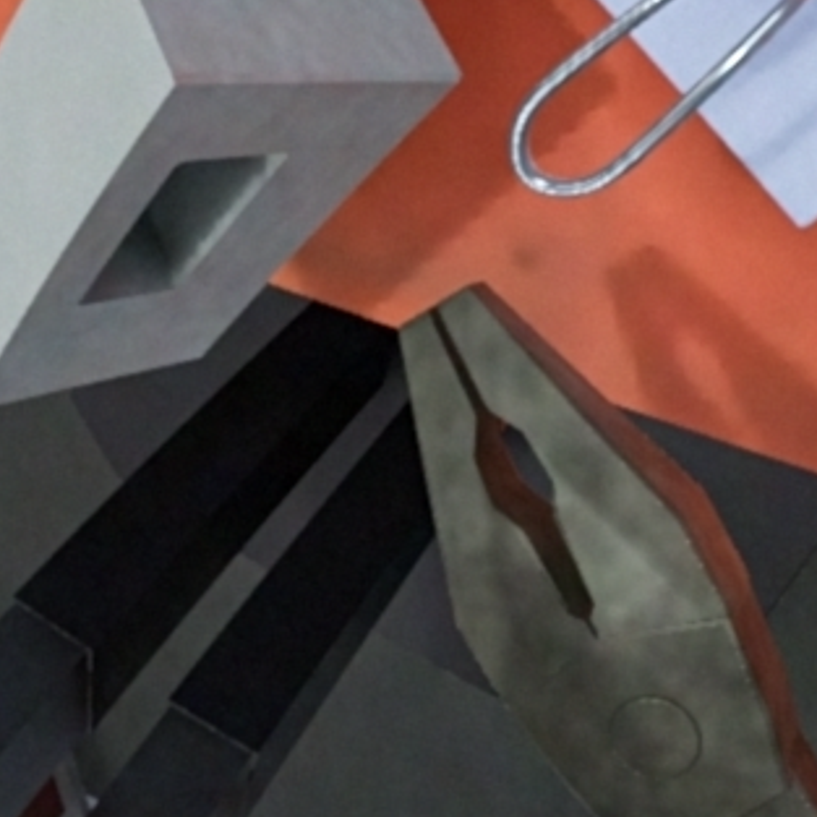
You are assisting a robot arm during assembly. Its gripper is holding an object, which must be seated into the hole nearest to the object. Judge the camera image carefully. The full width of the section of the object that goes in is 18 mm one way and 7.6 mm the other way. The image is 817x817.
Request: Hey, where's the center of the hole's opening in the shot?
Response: (177, 231)

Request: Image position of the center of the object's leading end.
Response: (440, 302)

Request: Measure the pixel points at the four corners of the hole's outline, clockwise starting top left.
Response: (178, 161), (290, 152), (177, 288), (75, 307)

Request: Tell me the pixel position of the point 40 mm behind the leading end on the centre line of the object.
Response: (646, 678)

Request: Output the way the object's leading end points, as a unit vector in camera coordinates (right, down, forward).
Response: [-0.47, -0.88, -0.05]

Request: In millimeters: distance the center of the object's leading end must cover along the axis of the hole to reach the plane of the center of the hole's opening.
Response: 15.2 mm

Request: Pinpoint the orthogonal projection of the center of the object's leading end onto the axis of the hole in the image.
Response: (246, 380)

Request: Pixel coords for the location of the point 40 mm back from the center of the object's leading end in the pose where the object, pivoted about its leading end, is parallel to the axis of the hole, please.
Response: (658, 688)

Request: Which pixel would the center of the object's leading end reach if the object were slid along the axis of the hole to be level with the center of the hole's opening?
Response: (369, 167)

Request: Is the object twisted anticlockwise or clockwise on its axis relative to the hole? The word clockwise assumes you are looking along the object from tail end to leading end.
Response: Clockwise

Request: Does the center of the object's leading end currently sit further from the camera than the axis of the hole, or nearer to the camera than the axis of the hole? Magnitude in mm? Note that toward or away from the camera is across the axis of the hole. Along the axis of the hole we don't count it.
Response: Further, 7.1 mm

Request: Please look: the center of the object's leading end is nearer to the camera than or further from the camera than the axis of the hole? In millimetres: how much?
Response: Further, 7.1 mm

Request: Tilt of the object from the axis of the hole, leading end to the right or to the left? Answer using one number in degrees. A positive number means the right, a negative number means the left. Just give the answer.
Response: -0.2

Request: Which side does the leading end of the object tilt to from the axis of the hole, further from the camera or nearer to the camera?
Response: Nearer

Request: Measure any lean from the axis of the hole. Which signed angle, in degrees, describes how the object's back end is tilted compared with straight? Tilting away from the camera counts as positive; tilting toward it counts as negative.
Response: +9.8°

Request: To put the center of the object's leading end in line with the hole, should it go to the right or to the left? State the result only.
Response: Left

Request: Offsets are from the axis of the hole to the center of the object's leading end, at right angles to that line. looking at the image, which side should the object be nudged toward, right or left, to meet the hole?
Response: left
